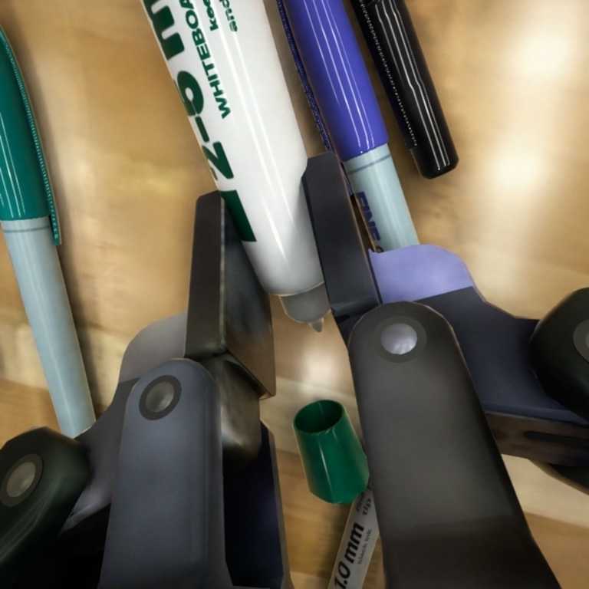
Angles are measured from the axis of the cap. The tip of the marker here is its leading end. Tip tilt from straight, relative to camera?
12° away from the camera.
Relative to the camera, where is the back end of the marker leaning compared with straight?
Toward the camera
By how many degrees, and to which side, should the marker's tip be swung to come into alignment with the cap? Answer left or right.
2 degrees, left
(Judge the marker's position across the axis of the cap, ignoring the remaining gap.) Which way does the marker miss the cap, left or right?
right
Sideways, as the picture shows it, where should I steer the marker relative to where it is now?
Further left
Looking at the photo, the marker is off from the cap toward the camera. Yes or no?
Yes
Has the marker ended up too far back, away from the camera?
No
